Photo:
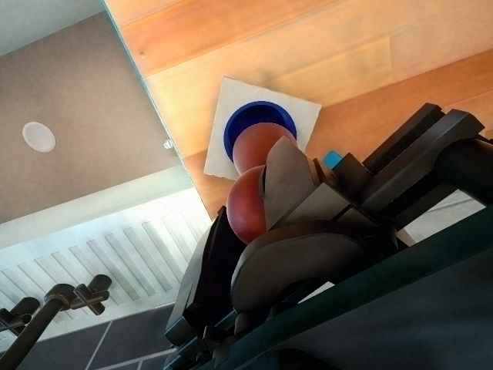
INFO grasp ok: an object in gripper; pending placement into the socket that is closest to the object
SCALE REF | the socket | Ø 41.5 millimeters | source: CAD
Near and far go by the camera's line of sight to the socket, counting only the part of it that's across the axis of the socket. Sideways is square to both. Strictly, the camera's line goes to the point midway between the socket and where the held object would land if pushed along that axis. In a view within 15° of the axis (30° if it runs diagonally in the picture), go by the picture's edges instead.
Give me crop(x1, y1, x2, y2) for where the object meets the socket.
crop(160, 80, 330, 250)
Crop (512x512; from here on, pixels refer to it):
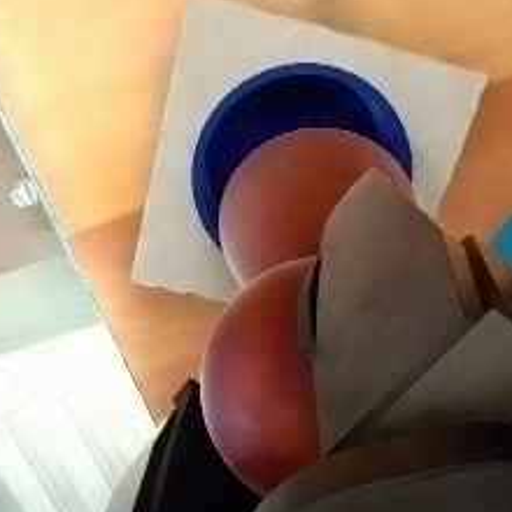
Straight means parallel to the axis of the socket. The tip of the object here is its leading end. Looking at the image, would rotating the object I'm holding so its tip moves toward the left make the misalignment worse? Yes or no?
No
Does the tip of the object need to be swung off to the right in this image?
No.
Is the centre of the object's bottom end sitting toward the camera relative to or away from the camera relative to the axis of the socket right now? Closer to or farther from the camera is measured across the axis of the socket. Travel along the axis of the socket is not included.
away
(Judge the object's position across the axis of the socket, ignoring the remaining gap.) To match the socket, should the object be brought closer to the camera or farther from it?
Closer
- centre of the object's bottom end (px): x=317, y=225
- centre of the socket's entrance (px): x=302, y=180
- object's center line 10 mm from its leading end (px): x=318, y=245
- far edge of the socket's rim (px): x=338, y=266
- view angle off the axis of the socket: 14.1°
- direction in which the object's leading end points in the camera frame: [0.06, -0.48, 0.88]
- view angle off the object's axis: 20.9°
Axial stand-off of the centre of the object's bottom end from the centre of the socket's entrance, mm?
Unclear from nearly end-on: about 0 to 15 mm. A look from the side would help.
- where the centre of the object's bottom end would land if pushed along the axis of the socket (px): x=312, y=212
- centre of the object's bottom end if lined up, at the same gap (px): x=307, y=191
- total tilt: 7.3°
